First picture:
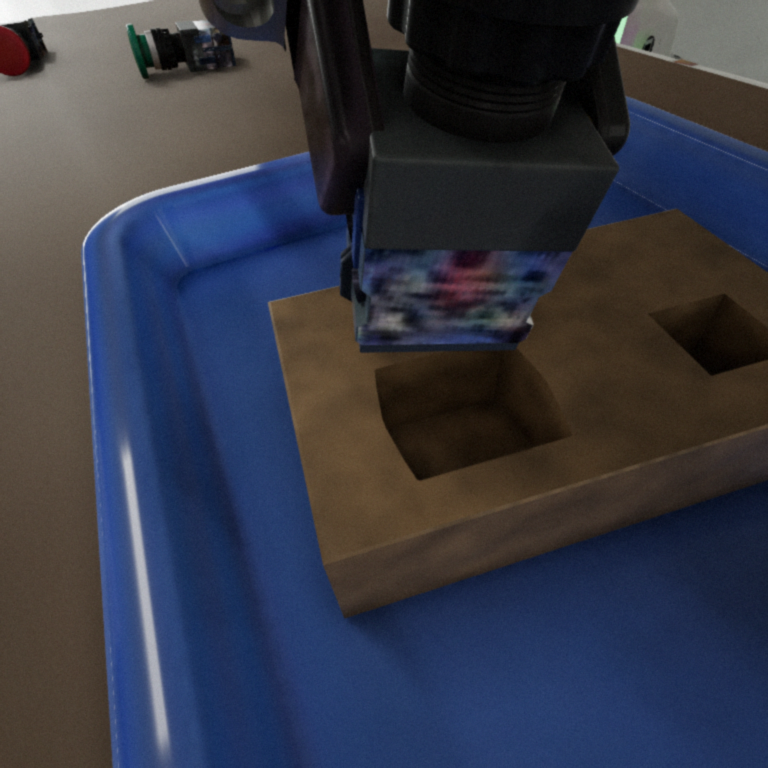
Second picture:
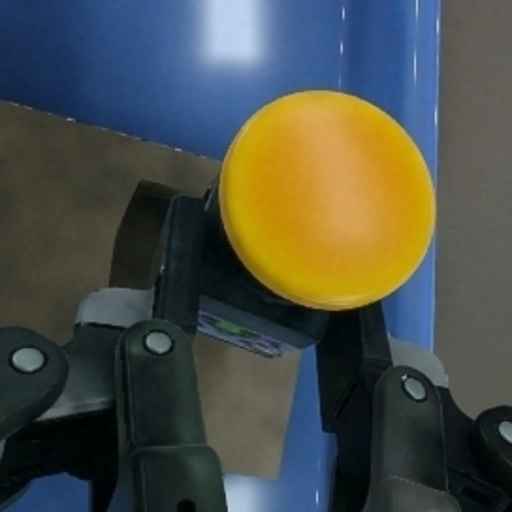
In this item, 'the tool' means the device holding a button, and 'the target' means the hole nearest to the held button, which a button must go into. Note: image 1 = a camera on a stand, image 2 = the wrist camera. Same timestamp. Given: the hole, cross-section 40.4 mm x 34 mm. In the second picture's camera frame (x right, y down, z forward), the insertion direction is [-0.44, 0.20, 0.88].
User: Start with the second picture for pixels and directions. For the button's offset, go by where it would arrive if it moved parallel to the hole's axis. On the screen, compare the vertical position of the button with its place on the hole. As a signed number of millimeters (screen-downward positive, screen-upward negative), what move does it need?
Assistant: -9.1 mm

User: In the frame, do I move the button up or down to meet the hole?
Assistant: up

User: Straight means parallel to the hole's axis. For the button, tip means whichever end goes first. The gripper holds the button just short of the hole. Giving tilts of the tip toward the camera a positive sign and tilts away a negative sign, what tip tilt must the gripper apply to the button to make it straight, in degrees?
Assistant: +4°

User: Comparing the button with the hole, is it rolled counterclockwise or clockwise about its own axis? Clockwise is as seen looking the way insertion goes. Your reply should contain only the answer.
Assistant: clockwise

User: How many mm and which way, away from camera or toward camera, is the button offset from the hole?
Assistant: 4.4 mm away from the camera.

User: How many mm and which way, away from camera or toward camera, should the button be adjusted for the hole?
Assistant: 4.4 mm toward the camera.

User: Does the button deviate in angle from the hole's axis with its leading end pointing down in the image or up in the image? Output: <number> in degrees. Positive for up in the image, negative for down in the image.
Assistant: -12

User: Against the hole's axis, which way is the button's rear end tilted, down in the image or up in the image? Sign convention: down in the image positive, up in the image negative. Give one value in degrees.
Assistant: -12

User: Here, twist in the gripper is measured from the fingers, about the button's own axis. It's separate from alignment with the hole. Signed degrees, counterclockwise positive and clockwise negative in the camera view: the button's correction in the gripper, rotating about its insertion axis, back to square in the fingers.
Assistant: 10°

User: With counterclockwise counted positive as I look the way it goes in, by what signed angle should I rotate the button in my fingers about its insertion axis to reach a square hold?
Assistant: 10°
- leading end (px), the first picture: (428, 297)
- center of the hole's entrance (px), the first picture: (466, 400)
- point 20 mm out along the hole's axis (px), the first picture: (471, 337)
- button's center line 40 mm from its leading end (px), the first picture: (480, 90)
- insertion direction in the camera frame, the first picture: [0.07, 0.67, 0.74]
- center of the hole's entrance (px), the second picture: (187, 252)
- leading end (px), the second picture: (233, 284)
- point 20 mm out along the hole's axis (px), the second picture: (207, 249)
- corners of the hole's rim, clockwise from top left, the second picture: (132, 176), (266, 211), (241, 327), (98, 299)
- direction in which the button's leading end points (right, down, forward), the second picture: [-0.35, 0.39, 0.85]
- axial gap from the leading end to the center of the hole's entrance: 26.7 mm
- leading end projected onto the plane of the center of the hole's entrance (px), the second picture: (204, 284)
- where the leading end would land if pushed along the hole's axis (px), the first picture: (428, 385)
